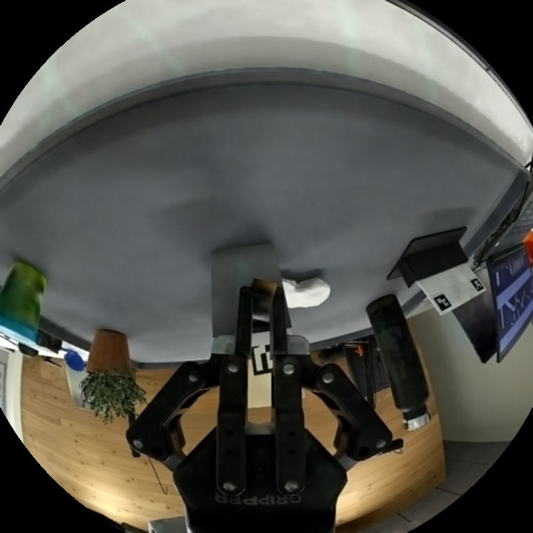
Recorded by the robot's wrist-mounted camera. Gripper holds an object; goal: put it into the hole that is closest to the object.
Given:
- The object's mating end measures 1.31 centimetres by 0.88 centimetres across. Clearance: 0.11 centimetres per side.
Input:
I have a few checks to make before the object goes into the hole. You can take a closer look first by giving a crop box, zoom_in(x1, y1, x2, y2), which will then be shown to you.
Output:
zoom_in(210, 260, 310, 360)
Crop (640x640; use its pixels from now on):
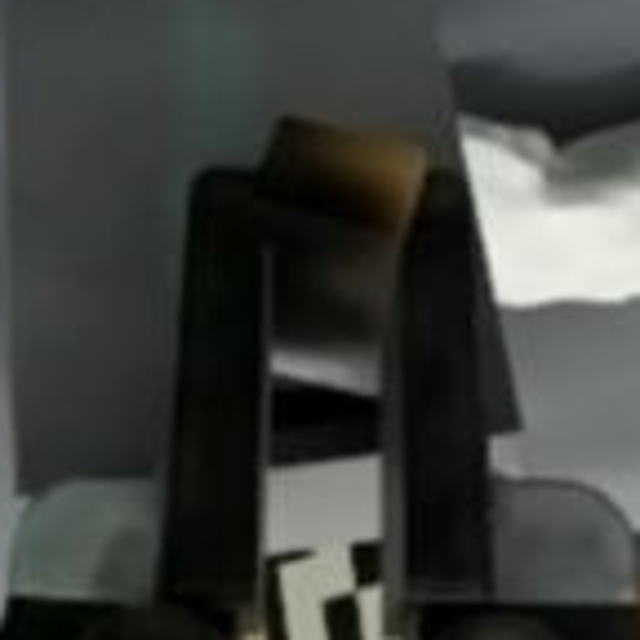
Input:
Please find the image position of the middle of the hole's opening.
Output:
[328, 372]
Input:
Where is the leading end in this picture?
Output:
[328, 346]
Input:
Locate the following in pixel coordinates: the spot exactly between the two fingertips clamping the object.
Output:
[326, 213]
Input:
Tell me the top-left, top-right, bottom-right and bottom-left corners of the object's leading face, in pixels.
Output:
[278, 295], [400, 326], [380, 399], [254, 367]
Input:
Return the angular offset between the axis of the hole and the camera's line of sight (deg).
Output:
20°
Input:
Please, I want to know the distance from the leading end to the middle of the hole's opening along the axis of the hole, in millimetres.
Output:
2.7 mm
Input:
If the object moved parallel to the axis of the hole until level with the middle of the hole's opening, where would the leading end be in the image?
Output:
[328, 355]
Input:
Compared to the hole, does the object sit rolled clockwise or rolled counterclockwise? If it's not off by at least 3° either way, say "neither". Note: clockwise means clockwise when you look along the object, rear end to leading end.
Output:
clockwise
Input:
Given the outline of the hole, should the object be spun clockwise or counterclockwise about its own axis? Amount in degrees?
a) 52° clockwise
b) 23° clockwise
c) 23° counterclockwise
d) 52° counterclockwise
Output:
c
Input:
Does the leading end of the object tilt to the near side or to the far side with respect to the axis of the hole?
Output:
near side
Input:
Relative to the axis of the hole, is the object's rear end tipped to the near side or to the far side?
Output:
far side
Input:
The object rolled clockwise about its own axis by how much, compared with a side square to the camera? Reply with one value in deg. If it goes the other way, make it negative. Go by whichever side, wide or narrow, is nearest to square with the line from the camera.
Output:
11
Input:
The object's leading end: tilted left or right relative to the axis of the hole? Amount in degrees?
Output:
left, 4°
